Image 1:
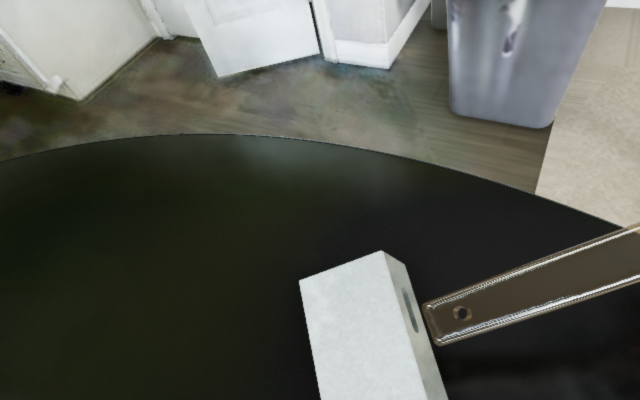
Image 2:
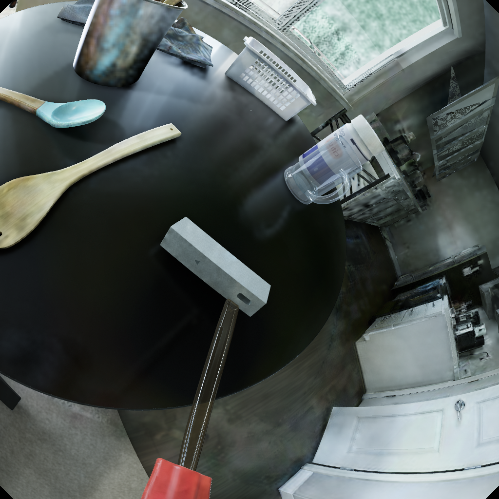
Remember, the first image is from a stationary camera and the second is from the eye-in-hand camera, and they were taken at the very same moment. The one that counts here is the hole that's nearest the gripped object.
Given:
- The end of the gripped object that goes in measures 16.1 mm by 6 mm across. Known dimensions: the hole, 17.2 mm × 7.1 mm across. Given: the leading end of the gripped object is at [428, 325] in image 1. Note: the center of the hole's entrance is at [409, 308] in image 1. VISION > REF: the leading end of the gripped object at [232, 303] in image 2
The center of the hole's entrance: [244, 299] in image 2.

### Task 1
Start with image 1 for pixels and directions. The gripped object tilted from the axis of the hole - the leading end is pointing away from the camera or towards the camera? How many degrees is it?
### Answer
away, 7°
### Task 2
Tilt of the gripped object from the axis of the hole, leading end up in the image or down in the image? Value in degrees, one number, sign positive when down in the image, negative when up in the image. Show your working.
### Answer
Leading end at [428, 325]
50 mm back along its center line: [571, 274]
If it were straight, that would be at [575, 283]
The difference has a component of 10.8 px up in the image
At about 3.4 px/mm, that's 10.8 / 3.4 = 3.2 mm
Its rear end leans asin(3.2 / 50) = 4° that way, so its leading end points down in the image
Answer: 4
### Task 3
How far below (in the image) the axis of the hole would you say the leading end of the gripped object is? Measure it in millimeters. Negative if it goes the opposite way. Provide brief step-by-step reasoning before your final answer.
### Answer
Leading end at [428, 325], hole at [409, 308]
Gap along the axis ≈ 1.9 mm
Pushed straight in, it lands at [423, 326]
Its miss has a component of 21.7 px down in the image
Scale that way ≈ 2.94 px/mm
Offset = 21.7 / 2.94 = 7.4 mm
Answer: 7.4
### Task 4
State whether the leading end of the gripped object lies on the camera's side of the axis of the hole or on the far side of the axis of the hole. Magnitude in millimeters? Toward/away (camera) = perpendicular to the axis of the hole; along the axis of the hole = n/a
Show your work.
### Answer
Image 1: leading end at [428, 325], hole at [409, 308]
Image 2: leading end at [232, 303], hole at [244, 299]
Let g be the gap along the axis, d the offset away from image 1's camera, and s the offset downward in image 1
s ≈ 7.4 mm
In image 1 it looks 4.4 mm out along the axis: 0.97 g + 0.24 d - 0.01 s = 4.4
In image 2 it looks 8.4 mm out along the axis: 0.62 g + 0.77 d - 0.18 s = 8.4
Solving: g = 1.9 mm, d = 11.1 mm
Answer: far side, 11.1 mm
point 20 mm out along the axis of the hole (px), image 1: [465, 291]
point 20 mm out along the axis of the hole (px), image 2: [239, 311]
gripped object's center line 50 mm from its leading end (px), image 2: [224, 333]
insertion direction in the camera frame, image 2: [0.21, -0.40, 0.89]
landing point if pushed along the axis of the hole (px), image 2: [233, 302]
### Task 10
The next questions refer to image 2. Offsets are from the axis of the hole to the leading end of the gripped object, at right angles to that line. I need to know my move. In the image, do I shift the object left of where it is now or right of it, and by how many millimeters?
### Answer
Right of it, 9.4 mm
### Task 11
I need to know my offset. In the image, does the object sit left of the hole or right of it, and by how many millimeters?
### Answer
Left of it, 9.4 mm
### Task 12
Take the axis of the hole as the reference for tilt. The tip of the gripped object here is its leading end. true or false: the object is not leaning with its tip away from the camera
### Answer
false
